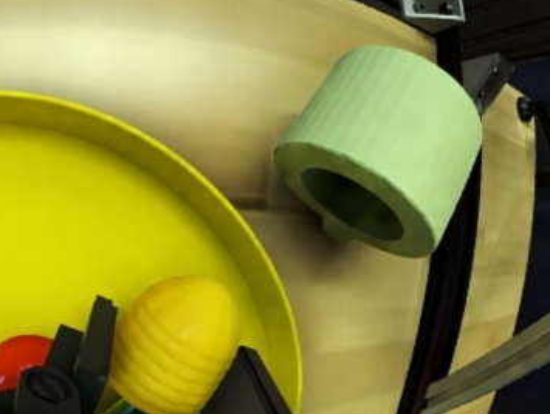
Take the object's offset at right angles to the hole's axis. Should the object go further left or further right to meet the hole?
right
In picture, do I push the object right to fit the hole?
Yes
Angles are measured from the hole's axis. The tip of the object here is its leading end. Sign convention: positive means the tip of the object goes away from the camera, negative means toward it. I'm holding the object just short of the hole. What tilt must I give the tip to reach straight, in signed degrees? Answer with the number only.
9
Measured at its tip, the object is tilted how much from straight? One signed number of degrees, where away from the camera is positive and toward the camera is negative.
-9°
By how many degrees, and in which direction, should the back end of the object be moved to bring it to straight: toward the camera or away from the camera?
9°, toward the camera
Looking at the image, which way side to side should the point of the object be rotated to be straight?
Left
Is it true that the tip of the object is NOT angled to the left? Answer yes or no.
yes
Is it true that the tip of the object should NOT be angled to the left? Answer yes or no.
no
